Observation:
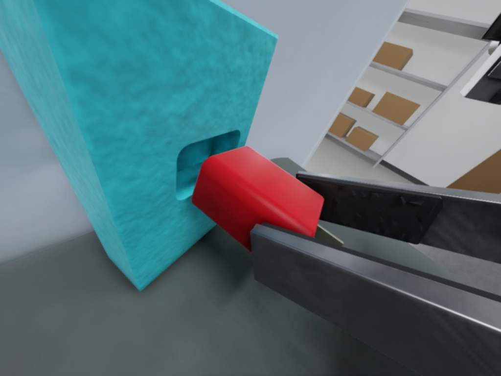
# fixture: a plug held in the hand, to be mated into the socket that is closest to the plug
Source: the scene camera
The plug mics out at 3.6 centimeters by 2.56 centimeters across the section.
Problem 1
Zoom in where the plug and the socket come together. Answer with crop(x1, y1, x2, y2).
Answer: crop(120, 60, 330, 270)
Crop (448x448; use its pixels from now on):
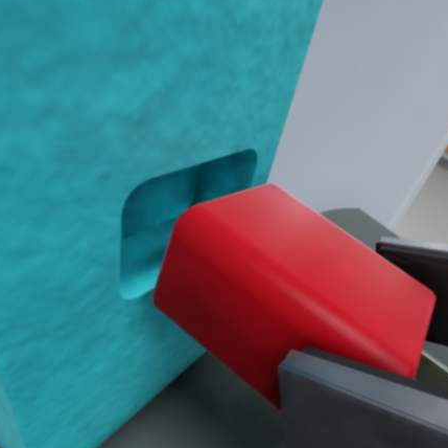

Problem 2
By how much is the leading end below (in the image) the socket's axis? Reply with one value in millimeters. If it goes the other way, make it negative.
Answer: 0.4
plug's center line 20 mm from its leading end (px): [286, 290]
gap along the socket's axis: 4.1 mm
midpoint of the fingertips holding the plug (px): [347, 333]

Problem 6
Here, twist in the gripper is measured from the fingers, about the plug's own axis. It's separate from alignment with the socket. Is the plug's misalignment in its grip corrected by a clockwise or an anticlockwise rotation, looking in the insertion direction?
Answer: Anticlockwise

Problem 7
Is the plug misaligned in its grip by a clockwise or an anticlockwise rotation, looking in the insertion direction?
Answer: Clockwise

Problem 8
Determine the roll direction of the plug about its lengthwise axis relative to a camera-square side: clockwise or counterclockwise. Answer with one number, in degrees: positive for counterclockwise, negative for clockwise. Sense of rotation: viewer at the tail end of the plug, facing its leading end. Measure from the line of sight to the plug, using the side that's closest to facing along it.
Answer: 36
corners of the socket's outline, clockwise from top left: [121, 187], [262, 144], [235, 239], [119, 308]

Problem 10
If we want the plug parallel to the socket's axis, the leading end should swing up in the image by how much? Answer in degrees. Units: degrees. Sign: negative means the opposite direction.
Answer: -2
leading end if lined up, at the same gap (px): [209, 230]
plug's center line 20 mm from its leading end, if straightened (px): [288, 286]
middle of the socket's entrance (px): [195, 221]
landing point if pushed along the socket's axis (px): [202, 227]
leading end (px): [216, 237]

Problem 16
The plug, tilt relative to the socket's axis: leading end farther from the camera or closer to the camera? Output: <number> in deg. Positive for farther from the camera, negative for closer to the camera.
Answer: -3

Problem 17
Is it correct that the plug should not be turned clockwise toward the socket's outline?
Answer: Yes

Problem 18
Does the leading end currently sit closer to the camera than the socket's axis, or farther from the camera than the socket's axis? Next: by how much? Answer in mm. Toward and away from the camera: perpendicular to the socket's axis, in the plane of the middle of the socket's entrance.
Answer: 4.4 mm farther

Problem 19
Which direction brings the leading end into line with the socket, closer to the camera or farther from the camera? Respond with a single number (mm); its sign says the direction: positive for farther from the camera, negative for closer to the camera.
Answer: -4.4
